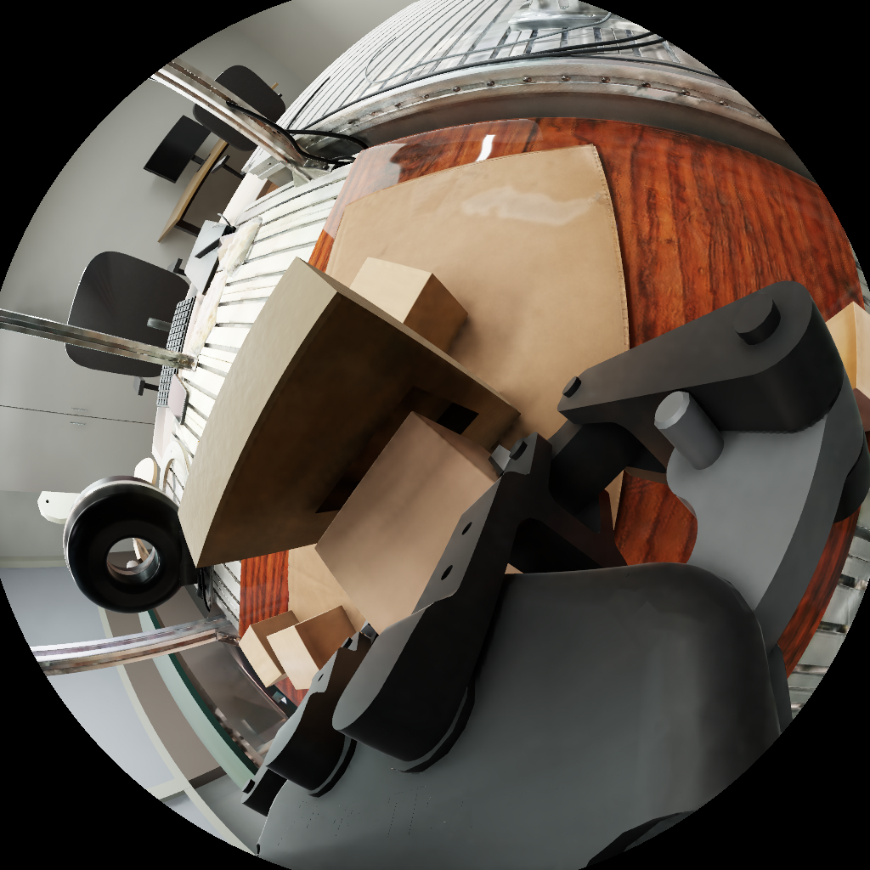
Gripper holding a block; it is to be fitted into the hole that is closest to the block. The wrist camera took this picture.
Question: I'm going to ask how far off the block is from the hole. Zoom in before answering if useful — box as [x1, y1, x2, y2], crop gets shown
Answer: [200, 320, 560, 680]
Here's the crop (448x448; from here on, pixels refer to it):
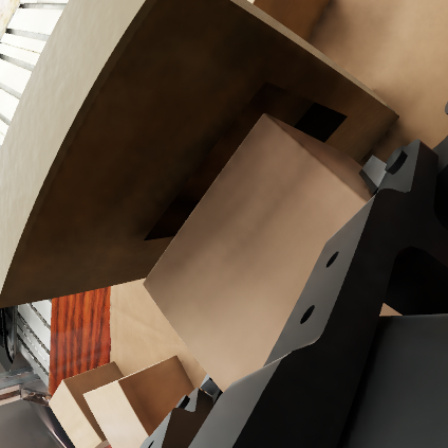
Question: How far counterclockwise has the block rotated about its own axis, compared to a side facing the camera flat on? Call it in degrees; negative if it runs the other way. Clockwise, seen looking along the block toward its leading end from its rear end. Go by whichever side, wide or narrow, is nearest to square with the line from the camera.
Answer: 21
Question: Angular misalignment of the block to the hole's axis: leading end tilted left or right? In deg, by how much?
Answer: 4 degrees left
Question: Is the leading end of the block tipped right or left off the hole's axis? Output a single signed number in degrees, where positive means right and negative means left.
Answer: -4
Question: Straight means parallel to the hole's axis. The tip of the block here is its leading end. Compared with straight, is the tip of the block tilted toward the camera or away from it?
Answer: The tip is tilted 6° away from the camera.
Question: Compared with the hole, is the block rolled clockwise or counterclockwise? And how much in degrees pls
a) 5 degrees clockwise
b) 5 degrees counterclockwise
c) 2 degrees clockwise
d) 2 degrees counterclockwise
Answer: a
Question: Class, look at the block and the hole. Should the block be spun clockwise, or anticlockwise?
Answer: anticlockwise
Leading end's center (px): (257, 211)
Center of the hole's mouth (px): (256, 171)
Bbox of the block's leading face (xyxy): [141, 111, 346, 283]
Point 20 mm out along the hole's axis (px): (295, 217)
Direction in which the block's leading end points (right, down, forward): [-0.67, -0.58, 0.46]
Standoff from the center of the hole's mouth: 1.08 cm
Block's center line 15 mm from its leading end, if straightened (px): (287, 248)
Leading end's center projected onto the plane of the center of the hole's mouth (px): (237, 187)
